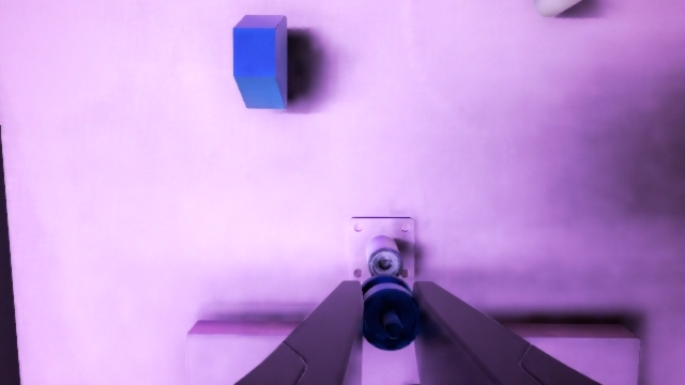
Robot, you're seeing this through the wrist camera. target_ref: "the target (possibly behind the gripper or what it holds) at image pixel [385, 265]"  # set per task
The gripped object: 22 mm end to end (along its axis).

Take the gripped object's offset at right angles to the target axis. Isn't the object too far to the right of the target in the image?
No
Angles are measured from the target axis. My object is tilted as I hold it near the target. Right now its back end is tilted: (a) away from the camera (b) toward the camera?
b
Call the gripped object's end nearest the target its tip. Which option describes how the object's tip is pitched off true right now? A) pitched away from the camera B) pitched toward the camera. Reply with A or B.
A
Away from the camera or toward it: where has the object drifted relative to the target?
Away from it
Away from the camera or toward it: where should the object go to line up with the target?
Toward it
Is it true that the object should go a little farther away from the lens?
No
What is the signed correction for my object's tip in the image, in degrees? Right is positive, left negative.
2.5°
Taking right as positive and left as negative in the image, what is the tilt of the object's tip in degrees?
-2.5°
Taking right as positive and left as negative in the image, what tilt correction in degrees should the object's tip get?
2.5°
